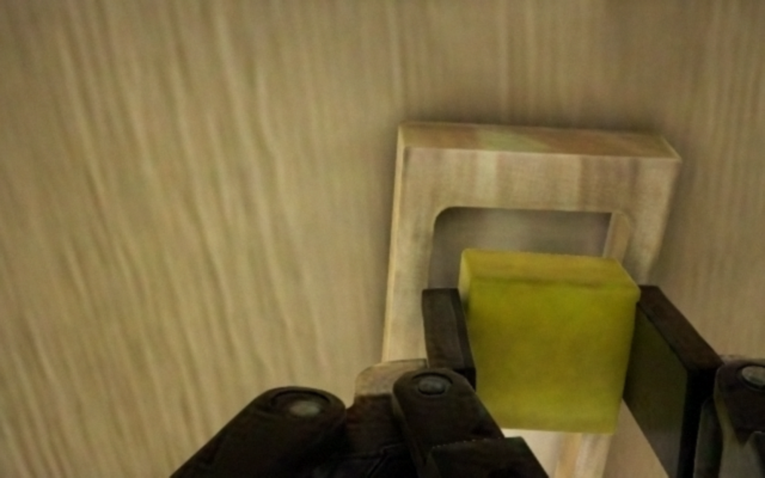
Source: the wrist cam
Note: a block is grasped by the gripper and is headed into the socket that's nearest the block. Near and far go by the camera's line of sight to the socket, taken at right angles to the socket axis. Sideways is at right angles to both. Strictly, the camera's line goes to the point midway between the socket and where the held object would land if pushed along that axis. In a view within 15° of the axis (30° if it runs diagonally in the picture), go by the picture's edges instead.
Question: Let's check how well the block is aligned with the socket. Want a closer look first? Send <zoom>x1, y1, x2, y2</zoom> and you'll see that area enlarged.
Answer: <zoom>320, 118, 680, 478</zoom>
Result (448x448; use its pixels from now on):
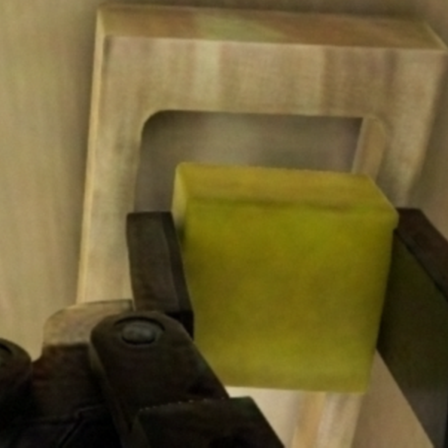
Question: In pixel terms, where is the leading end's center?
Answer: (261, 254)
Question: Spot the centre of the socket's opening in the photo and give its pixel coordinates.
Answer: (251, 217)
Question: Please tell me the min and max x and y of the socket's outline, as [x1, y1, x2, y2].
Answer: [121, 108, 392, 313]
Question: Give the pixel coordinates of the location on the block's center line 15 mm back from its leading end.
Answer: (278, 294)
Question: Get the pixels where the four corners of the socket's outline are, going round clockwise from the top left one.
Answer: (144, 108), (392, 119), (345, 313), (121, 307)
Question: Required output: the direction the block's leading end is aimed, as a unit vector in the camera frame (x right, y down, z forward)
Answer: [-0.01, -0.32, 0.95]
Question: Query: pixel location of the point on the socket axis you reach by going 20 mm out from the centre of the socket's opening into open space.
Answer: (277, 289)
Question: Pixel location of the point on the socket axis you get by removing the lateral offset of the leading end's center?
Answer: (257, 234)
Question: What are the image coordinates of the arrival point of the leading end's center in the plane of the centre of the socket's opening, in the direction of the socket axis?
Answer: (255, 236)
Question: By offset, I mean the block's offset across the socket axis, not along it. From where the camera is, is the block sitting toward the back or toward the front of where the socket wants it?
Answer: back
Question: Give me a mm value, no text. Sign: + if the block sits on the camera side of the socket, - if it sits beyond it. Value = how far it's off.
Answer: -4
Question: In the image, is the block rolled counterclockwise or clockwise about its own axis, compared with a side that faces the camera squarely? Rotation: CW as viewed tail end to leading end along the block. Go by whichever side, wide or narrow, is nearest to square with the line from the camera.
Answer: Clockwise
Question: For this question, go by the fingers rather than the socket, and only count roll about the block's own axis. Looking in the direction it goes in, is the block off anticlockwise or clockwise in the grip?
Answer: clockwise
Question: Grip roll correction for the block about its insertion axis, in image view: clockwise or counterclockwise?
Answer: counterclockwise
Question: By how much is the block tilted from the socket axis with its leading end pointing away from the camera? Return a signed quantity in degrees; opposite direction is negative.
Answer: 11
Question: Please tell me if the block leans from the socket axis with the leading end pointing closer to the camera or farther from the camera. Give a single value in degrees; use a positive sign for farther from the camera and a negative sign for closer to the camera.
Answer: 11
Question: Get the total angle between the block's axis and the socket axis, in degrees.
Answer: 11°
